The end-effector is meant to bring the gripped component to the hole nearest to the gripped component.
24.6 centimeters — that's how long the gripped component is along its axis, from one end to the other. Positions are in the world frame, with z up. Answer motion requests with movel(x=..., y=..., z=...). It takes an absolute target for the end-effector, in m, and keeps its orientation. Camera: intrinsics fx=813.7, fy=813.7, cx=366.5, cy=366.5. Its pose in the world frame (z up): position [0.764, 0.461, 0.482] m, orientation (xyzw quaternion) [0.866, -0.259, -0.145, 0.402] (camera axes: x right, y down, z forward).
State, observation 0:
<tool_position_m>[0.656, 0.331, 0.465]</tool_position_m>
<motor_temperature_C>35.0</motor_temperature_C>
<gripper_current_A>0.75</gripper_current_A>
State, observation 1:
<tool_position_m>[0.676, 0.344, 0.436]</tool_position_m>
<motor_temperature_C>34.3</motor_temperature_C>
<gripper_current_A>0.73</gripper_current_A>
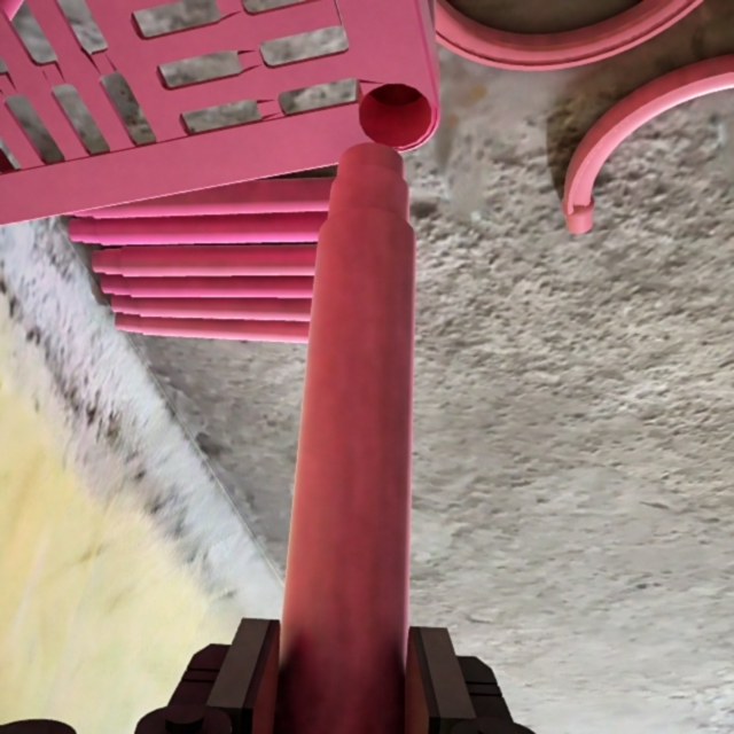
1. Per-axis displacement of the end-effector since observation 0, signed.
[0.020, 0.013, -0.029]
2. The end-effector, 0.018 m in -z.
movel(x=0.676, y=0.344, z=0.418)
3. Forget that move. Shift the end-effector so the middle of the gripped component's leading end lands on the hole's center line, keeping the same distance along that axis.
movel(x=0.679, y=0.338, z=0.436)
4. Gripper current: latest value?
0.73 A
